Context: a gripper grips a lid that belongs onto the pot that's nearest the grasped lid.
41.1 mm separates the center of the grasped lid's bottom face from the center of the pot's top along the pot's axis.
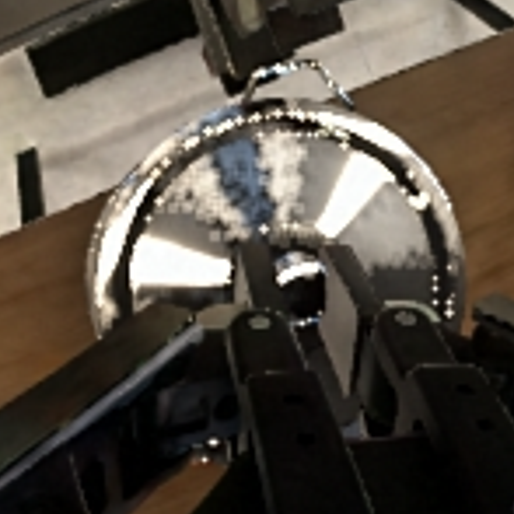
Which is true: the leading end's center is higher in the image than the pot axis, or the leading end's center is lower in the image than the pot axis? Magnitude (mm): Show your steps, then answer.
Leading end at (288,287), pot at (242,282)
Gap along the axis ≈ 41.1 mm
Pushed straight on, it lands at (266,258)
Its miss has a component of 23.5 px up in the image
Scale that way ≈ 3.1 px/mm
Offset = 23.5 / 3.1 = 7.6 mm
Answer: 7.6 mm higher
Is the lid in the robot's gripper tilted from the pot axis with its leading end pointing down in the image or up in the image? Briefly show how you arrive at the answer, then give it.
Leading end at (288,287)
10 mm back along its center line: (296,289)
If it were straight, that would be at (296,296)
The difference has a component of 7.4 px up in the image
At about 4.01 px/mm, that's 7.4 / 4.01 = 1.8 mm
Its back end leans asin(1.8 / 10) = 10° that way, so its leading end points down in the image
Answer: down
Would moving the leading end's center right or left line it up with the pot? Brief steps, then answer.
Leading end at (288,287), pot at (242,282)
Gap along the axis ≈ 41.1 mm
Pushed straight on, it lands at (266,258)
Its miss has a component of 23.5 px right
Scale that way ≈ 3.13 px/mm
Offset = 23.5 / 3.13 = 7.5 mm
Answer: left
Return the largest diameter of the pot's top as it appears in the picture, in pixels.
308
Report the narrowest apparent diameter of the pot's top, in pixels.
297
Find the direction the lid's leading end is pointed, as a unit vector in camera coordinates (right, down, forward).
[0.01, 0.03, 1.00]
